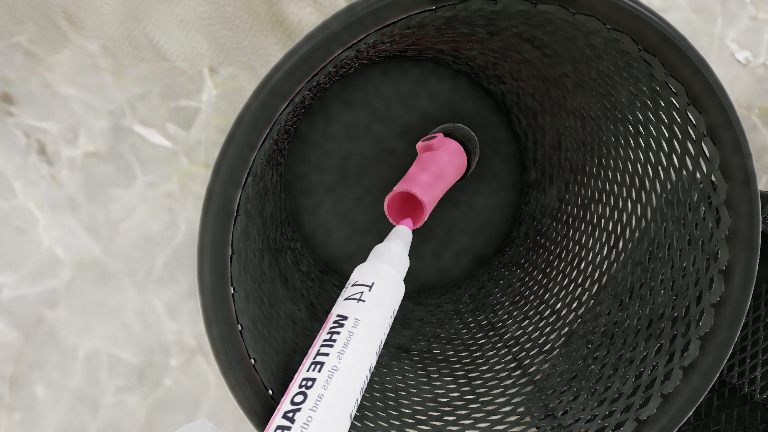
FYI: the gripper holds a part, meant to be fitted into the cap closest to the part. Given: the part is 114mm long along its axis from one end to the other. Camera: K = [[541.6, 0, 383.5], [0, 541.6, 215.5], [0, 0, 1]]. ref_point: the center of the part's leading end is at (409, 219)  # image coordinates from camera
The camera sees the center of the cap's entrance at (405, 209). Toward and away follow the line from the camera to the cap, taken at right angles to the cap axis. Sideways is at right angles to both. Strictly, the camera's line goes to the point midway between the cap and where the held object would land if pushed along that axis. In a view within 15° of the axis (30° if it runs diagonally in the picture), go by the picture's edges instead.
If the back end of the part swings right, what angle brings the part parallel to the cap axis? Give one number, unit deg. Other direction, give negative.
-6
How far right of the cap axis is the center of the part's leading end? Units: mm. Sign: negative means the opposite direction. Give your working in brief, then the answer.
Leading end at (409, 219), cap at (405, 209)
Gap along the axis ≈ 2.9 mm
Pushed straight in, it lands at (413, 214)
Its miss has a component of 9.0 px right
Scale that way ≈ 4.23 px/mm
Offset = 9.0 / 4.23 = 2.1 mm
Answer: 2.1
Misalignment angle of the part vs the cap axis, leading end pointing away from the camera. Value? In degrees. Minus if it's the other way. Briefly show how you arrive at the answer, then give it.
If it were straight, the part would be seen about 31° from end-on
It's seen about 35° from end-on
Its back end leans 35 - 31 = 4° away from the camera, so its leading end points toward the camera
Answer: -4
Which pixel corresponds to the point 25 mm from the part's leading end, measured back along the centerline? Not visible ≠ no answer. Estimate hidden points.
(377, 286)
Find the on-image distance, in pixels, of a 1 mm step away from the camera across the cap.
3.6
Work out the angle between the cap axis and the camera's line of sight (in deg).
30
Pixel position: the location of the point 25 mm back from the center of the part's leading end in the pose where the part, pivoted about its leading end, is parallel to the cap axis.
(370, 273)
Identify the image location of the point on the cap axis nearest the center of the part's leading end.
(401, 214)
